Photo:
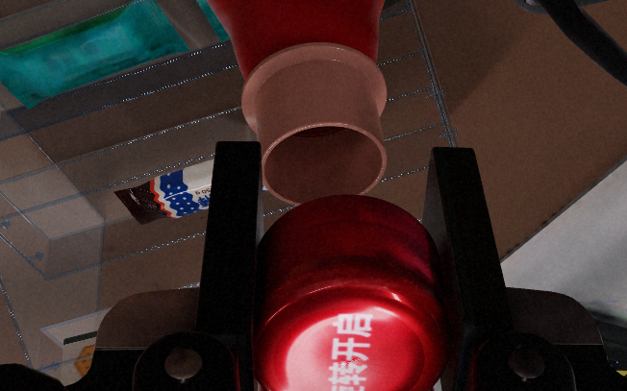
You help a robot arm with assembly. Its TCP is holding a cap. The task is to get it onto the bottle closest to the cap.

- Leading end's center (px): x=346, y=267
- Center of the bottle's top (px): x=323, y=168
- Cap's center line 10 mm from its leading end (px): x=347, y=313
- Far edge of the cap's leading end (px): x=354, y=333
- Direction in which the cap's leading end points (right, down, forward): [-0.03, -0.55, 0.83]
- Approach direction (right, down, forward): [-0.14, -0.74, 0.65]
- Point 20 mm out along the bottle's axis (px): x=337, y=257
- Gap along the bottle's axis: 29.7 mm
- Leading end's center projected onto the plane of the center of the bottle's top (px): x=324, y=126

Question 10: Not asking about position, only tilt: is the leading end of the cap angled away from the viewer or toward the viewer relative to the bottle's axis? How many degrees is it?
15 degrees away

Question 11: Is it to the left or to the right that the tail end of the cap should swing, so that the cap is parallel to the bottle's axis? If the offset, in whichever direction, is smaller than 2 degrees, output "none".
Right

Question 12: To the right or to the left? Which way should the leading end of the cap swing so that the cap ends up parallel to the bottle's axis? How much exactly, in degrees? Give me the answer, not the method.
5 degrees left

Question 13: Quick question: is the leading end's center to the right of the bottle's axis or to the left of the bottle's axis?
Right

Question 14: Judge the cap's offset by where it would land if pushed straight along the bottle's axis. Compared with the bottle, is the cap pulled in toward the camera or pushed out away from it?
Pulled in

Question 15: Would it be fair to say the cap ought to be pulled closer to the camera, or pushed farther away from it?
pushed
